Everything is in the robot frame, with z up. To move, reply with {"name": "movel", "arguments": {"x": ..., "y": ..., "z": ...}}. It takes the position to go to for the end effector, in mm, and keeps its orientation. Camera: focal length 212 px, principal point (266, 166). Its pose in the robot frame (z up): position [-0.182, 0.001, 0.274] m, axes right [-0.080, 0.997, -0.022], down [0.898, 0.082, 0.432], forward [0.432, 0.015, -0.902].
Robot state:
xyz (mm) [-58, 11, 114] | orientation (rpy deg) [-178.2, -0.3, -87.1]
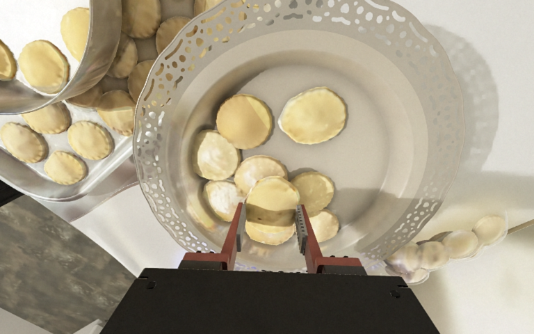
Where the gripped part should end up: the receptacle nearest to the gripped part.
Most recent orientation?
[-178.2, -0.3, -87.1]
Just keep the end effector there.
{"name": "movel", "arguments": {"x": -58, "y": 11, "z": 114}}
